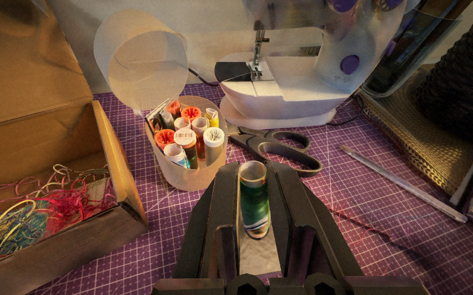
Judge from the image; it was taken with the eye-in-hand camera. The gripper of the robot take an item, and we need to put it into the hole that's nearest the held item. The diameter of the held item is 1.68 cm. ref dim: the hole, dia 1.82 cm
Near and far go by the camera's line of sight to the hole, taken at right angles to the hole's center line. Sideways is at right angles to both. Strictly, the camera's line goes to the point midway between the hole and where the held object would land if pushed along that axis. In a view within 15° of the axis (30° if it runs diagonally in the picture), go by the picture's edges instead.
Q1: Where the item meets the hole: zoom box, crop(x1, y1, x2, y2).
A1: crop(220, 160, 350, 290)
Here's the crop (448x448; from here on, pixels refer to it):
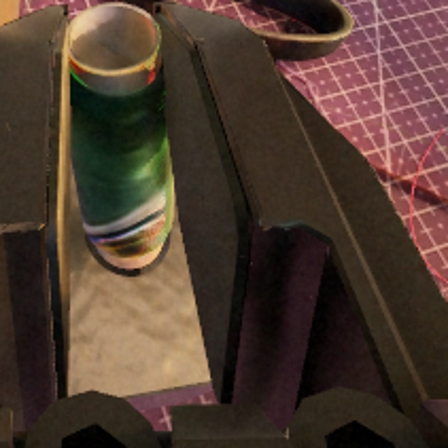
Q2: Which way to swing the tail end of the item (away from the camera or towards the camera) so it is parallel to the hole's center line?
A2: Towards
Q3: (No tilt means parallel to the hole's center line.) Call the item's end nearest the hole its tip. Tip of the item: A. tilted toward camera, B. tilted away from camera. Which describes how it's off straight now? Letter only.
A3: A
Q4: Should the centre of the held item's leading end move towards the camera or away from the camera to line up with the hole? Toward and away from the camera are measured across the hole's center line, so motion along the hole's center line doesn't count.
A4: Away
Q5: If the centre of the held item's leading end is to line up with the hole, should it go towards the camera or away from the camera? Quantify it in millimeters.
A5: Away, 4.3 mm
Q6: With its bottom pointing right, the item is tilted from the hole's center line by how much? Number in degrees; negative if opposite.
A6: 16
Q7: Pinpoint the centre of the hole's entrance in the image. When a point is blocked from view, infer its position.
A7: [127, 229]
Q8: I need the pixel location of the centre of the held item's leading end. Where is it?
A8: [128, 234]
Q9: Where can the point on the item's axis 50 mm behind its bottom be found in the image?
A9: [114, 64]
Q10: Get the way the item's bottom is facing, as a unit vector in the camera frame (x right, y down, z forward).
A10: [0.11, 0.75, 0.65]
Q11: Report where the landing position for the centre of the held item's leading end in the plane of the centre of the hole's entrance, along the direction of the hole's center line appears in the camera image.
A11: [119, 249]
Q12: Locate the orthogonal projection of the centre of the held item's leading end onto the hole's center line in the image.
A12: [136, 213]
